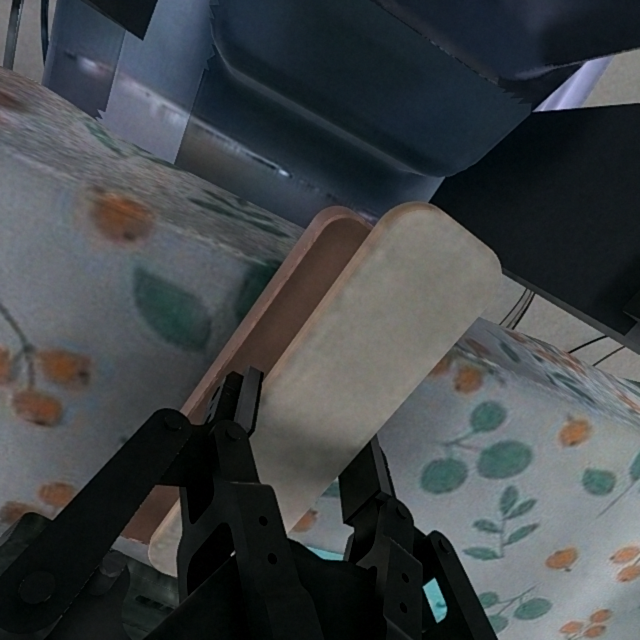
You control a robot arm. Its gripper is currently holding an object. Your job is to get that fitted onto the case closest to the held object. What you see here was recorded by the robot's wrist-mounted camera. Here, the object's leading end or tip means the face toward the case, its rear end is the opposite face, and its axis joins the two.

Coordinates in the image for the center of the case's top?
[248, 414]
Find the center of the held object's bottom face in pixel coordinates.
[302, 427]
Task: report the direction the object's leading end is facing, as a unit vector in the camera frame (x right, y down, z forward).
[-0.12, -0.42, 0.90]
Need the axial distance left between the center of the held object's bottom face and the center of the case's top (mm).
12.4 mm
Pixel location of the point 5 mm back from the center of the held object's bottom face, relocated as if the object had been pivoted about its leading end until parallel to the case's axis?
[303, 435]
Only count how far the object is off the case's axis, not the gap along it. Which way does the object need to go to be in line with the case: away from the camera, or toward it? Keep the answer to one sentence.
It needs to go away from the camera.
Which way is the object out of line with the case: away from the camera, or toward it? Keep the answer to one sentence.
It is out of line toward the camera.
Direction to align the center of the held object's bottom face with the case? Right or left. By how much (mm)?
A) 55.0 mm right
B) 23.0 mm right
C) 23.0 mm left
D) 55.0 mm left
C
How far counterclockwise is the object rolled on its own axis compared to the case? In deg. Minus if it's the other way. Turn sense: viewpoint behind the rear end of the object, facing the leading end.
1
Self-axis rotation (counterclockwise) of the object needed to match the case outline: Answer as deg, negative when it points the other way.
-1
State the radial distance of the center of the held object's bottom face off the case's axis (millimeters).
23.1 mm
